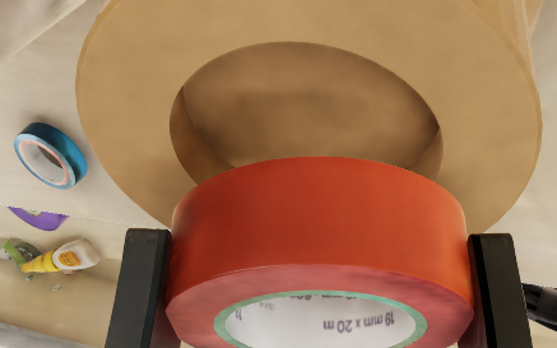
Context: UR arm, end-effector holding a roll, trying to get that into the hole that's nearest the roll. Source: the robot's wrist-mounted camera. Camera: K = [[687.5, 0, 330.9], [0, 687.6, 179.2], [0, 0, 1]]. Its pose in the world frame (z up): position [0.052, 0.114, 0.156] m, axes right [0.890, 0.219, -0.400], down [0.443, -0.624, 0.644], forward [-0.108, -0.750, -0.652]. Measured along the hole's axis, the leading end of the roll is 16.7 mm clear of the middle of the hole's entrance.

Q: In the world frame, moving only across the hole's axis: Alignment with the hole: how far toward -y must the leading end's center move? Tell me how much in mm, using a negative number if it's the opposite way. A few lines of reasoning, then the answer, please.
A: Move to the right ≈ -4.8 mm, along [0.94, 0.11, -0.32]
Move further from the camera ≈ -2.7 mm, along [0.10, -0.99, -0.03]
y: -4.8 × 0.11 + -2.7 × -0.99 = 2.1 mm
So: -2.1
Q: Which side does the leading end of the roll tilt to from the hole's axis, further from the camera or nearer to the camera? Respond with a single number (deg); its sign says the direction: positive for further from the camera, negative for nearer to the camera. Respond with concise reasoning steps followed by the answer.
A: If it were straight, the roll would be seen about 54° from end-on
It's seen about 64° from end-on
Its rear end leans 64 - 54 = 10° further from the camera, so its leading end points nearer to the camera
So: -10
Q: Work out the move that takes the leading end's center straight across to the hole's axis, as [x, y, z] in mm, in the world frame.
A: [-4.8, 2.1, 1.6]
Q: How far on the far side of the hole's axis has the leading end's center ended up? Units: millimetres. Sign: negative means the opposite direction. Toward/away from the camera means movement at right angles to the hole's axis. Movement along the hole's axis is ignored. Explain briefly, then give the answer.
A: Leading end at (318,229), hole at (305,150)
Gap along the axis ≈ 16.7 mm
Pushed straight in, it lands at (327,163)
Its miss has a component of 9.0 px further from the camera
Scale that way ≈ 3.39 px/mm
Offset = 9.0 / 3.39 = 2.7 mm
So: 2.7
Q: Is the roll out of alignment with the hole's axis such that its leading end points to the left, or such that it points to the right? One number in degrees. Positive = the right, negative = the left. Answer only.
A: -7
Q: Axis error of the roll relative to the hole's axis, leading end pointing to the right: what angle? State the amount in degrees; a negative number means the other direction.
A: -7
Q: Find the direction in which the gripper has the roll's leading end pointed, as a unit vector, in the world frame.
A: [-0.44, 0.15, -0.88]
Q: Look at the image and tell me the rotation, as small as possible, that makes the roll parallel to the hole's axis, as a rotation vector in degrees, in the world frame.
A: [-8, -8, 3]
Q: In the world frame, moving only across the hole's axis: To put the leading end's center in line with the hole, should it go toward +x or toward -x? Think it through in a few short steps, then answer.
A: Move to the right ≈ -4.8 mm, along [0.94, 0.11, -0.32]
Move further from the camera ≈ -2.7 mm, along [0.10, -0.99, -0.03]
x: -4.8 × 0.94 + -2.7 × 0.1 = -4.8 mm
So: -x
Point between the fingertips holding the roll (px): (321,233)
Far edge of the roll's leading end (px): (306,283)
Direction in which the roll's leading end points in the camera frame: [-0.01, -0.86, 0.51]
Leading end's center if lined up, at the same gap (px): (294,217)
